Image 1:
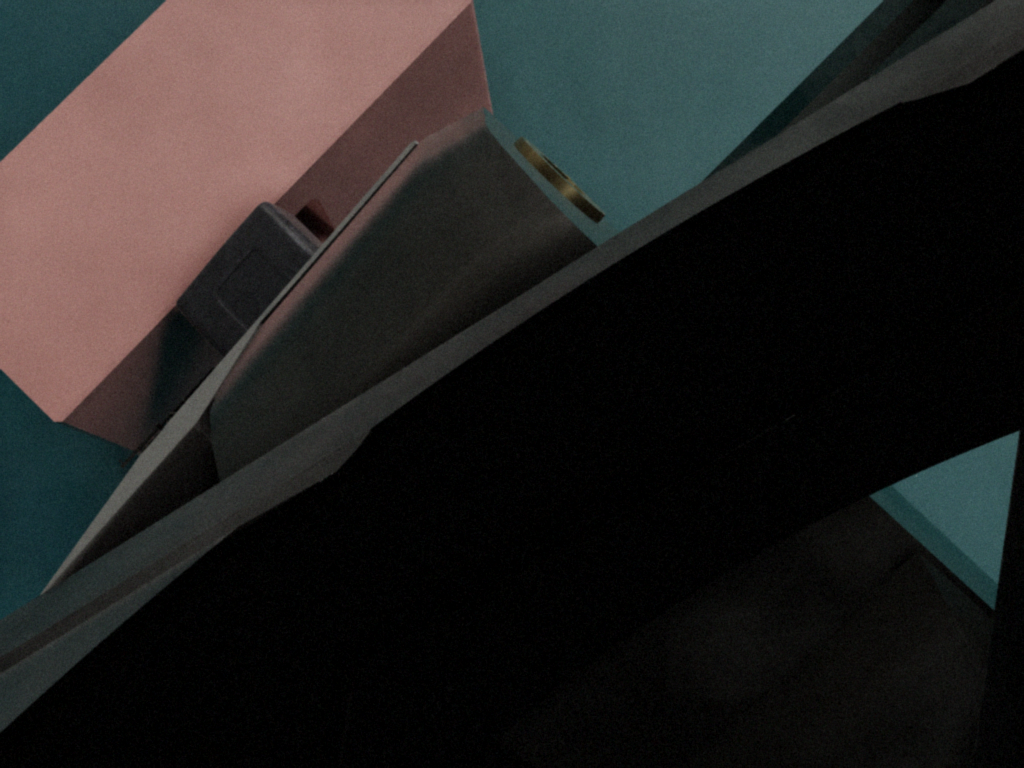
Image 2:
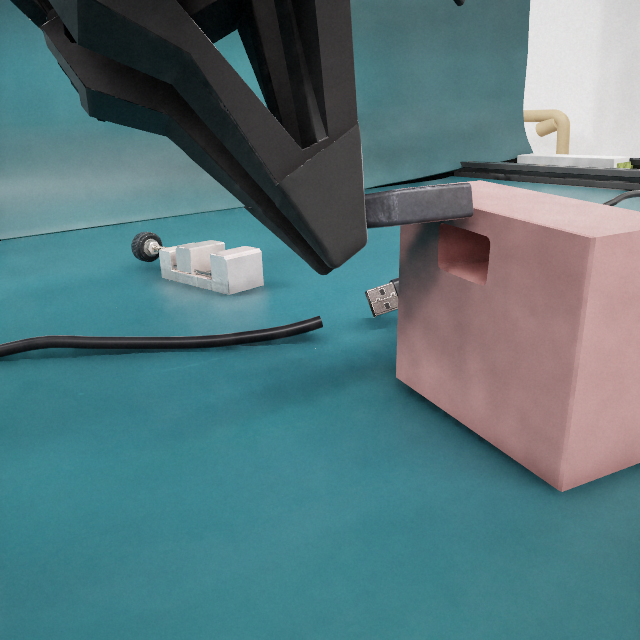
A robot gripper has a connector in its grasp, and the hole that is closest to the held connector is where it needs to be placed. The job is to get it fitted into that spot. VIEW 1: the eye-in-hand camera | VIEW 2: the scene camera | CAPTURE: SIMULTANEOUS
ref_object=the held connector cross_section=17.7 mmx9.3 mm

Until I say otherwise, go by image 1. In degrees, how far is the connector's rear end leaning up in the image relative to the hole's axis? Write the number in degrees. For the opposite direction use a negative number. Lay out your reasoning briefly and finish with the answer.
Leading end at x=233, y=256
10 mm back along its center line: x=286, y=310
If it were straight, that would be at x=289, y=307
The difference has a component of 4.9 px down in the image
At about 8.2 px/mm, that's 4.9 / 8.2 = 0.6 mm
Its rear end leans asin(0.6 / 10) = 3° that way, so its leading end points up in the image
So: -3

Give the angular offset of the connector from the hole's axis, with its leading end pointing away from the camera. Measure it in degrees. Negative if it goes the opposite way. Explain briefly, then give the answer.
If it were straight, the connector would be seen about 63° from end-on
It's seen about 63° from end-on
Its rear end leans 63 - 63 = 0°
So: 0

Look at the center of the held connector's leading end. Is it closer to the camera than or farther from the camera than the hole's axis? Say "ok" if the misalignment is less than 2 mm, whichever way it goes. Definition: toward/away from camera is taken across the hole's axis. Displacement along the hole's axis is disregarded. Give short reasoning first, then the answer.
Image 1: leading end at x=233, y=256, hole at x=272, y=271
Image 2: leading end at x=455, y=202, hole at x=462, y=253
Let g be the gap along the axis, d the offset away from image 1's camera, and s the offset downward in image 1
s ≈ 1.9 mm
In image 1 it looks -4.7 mm out along the axis: 0.91 g + 0.42 d = -4.7
In image 2 it looks -14.1 mm across the axis (down is positive): 0.96 d - 0.27 s = -14.1
Solving: g = 1.4 mm, d = -14.2 mm
So: Closer

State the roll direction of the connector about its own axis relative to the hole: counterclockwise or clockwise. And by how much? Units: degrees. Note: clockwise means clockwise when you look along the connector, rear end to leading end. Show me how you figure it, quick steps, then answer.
Across its leading end, its midline runs from x=189, y=308 to x=278, y=204
Matched to the hole, that would run from x=181, y=305 to x=284, y=209
So it's rolled about 14° counterclockwise
So: Counterclockwise, 14 degrees
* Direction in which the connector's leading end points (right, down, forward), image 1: [-0.70, -0.68, 0.21]
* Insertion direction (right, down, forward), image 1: [-0.74, -0.64, 0.20]
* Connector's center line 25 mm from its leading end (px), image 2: x=373, y=210
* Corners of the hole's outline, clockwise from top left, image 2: x=439, y=221, x=490, y=237, x=486, y=288, x=437, y=268
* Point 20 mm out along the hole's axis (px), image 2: x=401, y=263
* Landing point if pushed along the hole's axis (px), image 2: x=459, y=201
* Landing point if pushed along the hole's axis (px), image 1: x=225, y=250

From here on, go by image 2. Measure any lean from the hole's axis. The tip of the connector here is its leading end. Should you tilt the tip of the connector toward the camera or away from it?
away

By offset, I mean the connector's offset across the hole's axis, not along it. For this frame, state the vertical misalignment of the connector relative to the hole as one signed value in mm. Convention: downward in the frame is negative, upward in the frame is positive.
+14.2 mm

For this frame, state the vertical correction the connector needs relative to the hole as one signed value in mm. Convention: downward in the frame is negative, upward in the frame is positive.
-14.2 mm
